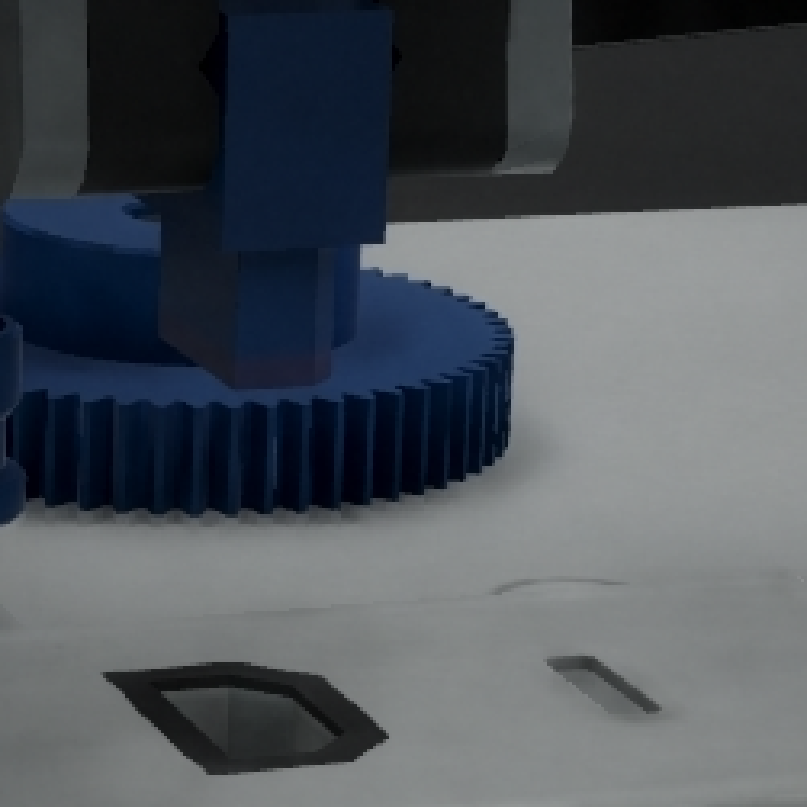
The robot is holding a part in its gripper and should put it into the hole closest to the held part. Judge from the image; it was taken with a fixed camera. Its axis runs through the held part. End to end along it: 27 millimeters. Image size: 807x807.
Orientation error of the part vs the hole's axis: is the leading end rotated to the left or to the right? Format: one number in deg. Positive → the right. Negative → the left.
0
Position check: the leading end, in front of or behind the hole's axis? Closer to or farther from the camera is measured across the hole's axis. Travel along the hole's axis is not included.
behind
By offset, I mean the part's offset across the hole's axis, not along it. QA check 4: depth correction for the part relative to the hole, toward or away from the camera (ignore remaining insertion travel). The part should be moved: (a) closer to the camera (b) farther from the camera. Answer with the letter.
a
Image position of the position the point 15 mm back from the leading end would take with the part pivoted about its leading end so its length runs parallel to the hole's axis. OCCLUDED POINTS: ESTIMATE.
[254, 153]
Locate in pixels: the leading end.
[248, 360]
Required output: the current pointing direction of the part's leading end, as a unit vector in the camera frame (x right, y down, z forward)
[-0.03, 0.96, 0.29]
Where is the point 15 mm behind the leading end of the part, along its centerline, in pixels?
[253, 152]
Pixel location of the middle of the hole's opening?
[253, 714]
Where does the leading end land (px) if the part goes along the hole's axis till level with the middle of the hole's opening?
[238, 699]
